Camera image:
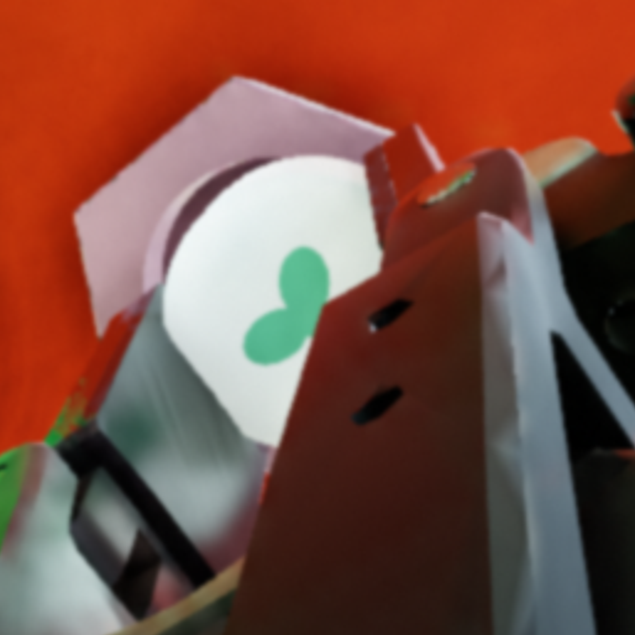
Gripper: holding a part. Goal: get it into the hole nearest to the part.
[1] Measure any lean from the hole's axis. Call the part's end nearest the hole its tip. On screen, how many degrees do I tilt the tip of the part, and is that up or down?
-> 5°, down
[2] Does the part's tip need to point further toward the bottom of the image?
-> Yes
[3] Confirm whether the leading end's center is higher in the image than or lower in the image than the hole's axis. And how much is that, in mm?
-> Higher, 1.6 mm
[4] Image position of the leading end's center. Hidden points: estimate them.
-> (315, 282)
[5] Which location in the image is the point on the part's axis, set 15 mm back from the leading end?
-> (305, 314)
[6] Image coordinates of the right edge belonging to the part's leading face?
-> (444, 282)
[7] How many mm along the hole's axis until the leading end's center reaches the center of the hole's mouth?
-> Unclear when looking along the axis: roughly 0 to 13 mm. A look from the side would help.
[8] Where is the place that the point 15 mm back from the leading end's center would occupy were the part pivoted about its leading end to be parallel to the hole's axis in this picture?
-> (299, 302)
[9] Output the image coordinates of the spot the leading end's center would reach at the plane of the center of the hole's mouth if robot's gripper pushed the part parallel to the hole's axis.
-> (322, 273)
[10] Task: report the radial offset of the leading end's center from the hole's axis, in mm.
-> 6.9 mm
